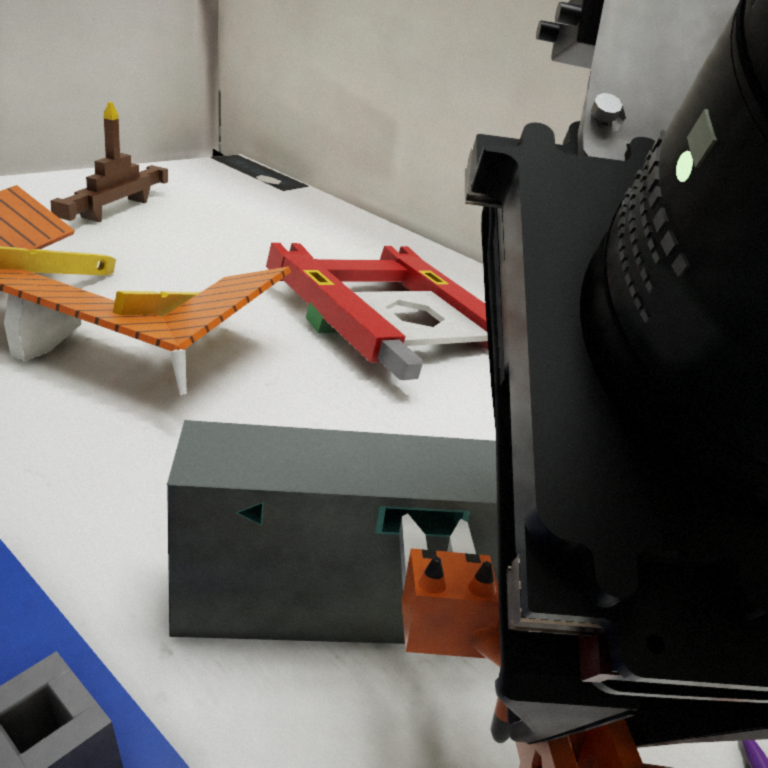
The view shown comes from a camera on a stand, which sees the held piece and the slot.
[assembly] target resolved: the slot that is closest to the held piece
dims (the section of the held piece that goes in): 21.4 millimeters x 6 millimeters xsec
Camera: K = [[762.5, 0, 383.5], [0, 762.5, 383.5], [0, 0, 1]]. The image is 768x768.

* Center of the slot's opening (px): [422, 522]
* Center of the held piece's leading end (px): [432, 523]
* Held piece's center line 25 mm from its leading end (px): [440, 572]
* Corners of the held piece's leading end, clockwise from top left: [403, 512], [465, 518], [462, 534], [400, 529]
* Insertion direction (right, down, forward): [-0.08, -0.51, 0.86]
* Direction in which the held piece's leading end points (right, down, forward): [-0.03, -0.39, 0.92]
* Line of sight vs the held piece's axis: 34 degrees
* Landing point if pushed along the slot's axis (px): [432, 521]
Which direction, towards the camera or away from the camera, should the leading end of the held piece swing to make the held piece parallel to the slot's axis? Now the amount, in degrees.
8 degrees towards
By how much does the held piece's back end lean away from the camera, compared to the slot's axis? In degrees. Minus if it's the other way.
-8
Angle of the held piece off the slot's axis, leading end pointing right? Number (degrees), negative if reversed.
1
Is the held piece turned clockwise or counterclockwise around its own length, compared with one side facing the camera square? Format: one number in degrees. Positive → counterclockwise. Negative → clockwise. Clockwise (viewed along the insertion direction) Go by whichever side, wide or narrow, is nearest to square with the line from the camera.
-17
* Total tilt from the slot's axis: 8 degrees
